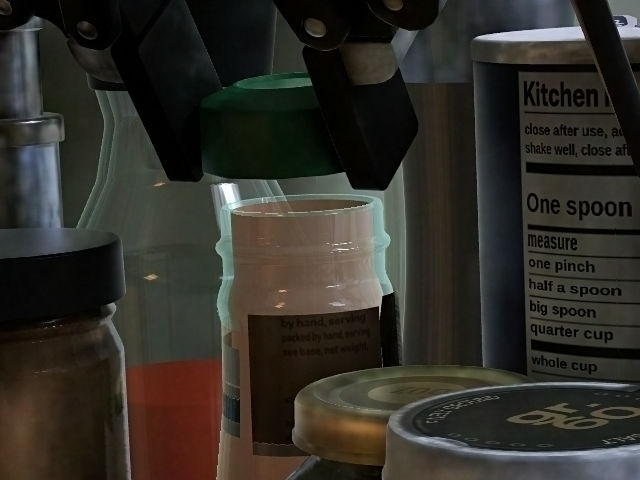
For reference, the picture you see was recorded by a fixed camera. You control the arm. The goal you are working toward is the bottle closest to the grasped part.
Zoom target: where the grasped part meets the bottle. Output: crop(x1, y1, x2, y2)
crop(180, 0, 450, 270)
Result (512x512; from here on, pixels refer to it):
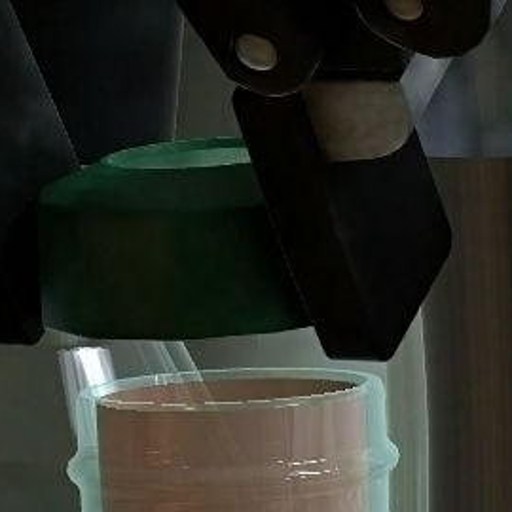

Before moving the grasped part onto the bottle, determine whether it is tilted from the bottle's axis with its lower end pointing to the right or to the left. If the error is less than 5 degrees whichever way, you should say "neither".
neither

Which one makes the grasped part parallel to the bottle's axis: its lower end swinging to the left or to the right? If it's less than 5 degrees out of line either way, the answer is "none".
none

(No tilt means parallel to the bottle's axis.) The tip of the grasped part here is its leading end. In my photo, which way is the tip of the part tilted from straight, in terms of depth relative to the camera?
Away from the camera

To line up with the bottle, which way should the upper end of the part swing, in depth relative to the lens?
Away from the lens
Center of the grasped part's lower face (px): (222, 306)
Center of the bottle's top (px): (229, 385)
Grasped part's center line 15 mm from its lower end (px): (211, 174)
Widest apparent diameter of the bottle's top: 309 px
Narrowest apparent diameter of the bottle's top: 36 px
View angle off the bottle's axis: 83 degrees
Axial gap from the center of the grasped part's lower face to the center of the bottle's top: 9.1 mm
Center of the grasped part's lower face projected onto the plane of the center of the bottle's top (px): (225, 387)
